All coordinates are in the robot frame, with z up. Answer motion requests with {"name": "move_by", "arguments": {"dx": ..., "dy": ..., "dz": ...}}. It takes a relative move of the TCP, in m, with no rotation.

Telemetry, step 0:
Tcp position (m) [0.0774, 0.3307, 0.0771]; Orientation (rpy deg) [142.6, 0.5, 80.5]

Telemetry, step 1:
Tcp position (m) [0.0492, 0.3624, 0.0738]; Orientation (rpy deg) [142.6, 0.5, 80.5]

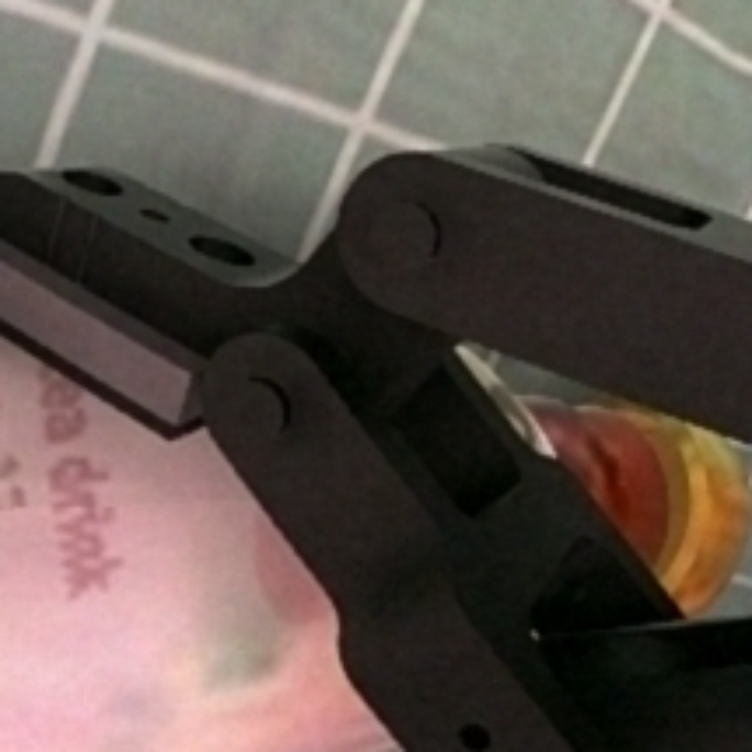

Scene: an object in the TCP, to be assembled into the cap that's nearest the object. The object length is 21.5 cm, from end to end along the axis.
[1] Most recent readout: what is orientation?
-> [142.6, 0.5, 80.5]

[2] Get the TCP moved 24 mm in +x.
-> {"name": "move_by", "arguments": {"dx": 0.0240, "dy": 0.0000, "dz": 0.0000}}

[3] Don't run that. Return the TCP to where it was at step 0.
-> {"name": "move_by", "arguments": {"dx": 0.0282, "dy": -0.0317, "dz": 0.0033}}
